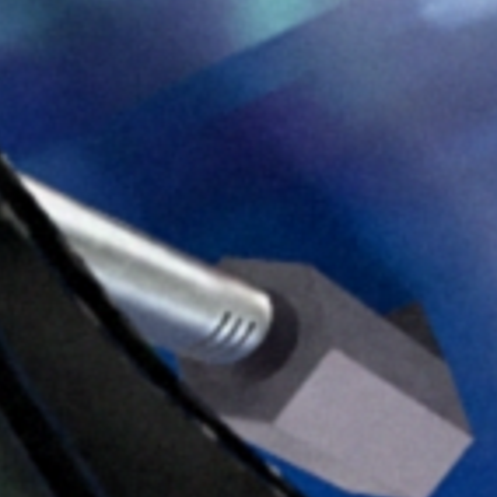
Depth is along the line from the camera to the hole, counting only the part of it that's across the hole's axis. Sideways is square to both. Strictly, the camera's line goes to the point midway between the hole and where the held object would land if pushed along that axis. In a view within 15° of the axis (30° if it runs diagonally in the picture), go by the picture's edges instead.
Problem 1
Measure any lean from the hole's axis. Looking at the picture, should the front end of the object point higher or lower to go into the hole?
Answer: lower
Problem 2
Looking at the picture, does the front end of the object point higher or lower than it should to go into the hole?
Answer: higher
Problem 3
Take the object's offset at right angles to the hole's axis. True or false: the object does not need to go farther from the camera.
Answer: False
